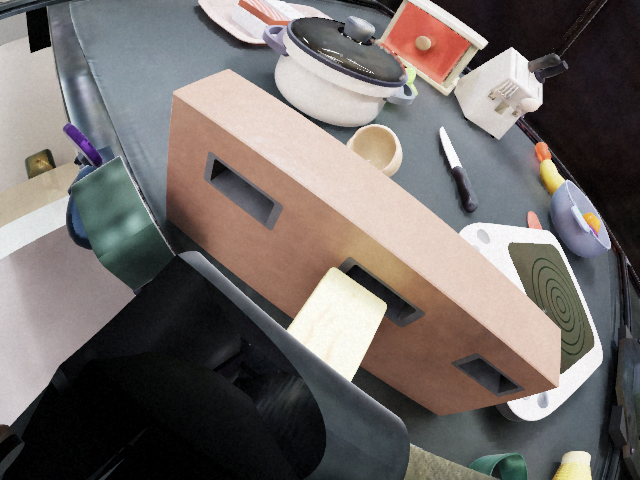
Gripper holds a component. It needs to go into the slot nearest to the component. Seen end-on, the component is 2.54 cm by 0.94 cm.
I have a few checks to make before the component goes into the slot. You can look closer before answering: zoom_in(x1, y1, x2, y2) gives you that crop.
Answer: zoom_in(270, 230, 470, 430)
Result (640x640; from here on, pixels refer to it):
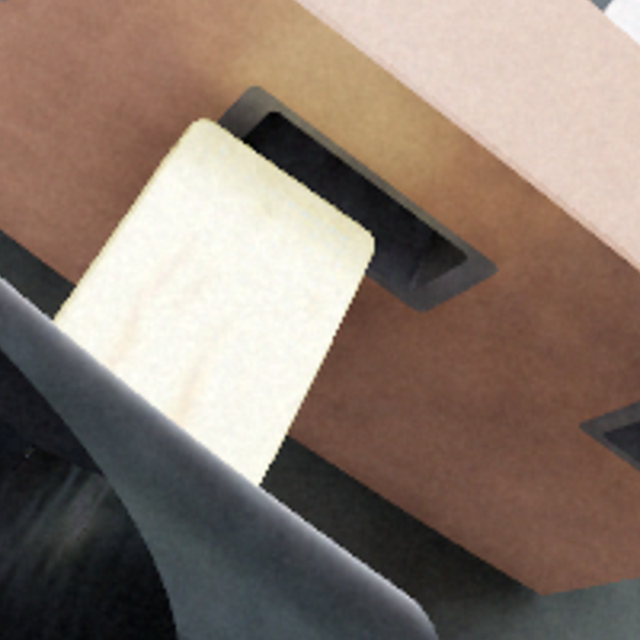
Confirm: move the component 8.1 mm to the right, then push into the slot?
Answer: Not yet. Turn the component 3° clockwise, as seen from its tail end. Then make that move, and push it straight in.
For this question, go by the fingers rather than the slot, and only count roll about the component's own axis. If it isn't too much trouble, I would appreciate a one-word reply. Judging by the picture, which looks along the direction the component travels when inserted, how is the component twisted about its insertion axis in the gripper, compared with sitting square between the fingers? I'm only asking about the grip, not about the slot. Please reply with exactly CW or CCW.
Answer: CCW
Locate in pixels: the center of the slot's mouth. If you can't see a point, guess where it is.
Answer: (345, 208)
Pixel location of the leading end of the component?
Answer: (275, 192)
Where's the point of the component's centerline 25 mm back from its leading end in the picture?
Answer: (176, 362)
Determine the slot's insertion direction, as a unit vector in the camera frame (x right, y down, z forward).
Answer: [0.46, -0.61, 0.64]
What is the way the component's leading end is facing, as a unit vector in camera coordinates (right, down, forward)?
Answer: [0.47, -0.61, 0.64]
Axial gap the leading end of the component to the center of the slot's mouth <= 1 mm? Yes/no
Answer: no
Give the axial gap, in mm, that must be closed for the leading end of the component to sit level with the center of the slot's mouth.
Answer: 2.9 mm
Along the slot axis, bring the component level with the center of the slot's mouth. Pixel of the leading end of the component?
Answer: (285, 175)
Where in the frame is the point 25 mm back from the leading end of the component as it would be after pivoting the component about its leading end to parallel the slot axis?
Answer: (177, 363)
